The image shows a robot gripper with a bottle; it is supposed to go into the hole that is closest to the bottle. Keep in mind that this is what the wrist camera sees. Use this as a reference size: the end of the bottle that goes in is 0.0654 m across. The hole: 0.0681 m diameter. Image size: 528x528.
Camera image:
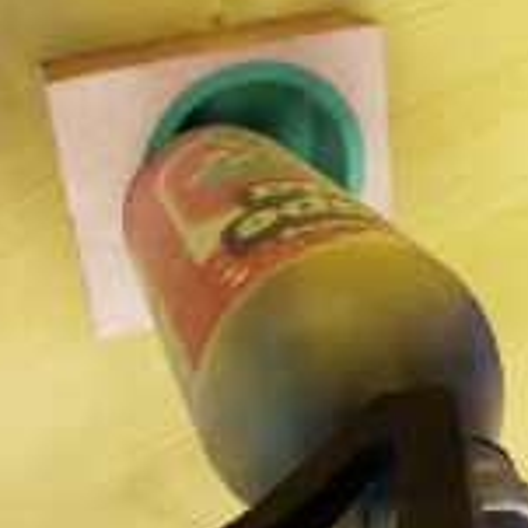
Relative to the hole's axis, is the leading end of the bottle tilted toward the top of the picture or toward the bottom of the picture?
Down
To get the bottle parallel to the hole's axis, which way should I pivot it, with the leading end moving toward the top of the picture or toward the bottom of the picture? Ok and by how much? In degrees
5° up
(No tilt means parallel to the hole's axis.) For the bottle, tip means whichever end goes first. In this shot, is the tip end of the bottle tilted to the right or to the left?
It's tilted to the right.
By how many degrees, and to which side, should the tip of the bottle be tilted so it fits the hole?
3° to the left
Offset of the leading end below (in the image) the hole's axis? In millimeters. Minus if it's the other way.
11.5
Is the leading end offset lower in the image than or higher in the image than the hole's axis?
Lower
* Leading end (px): (216, 218)
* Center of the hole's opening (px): (257, 176)
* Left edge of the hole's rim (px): (160, 187)
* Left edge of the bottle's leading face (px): (122, 228)
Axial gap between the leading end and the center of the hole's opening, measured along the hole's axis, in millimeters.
Can't tell exactly at this size: roughly 0 to 17 mm. A closer look would help.
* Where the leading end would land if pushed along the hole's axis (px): (212, 212)
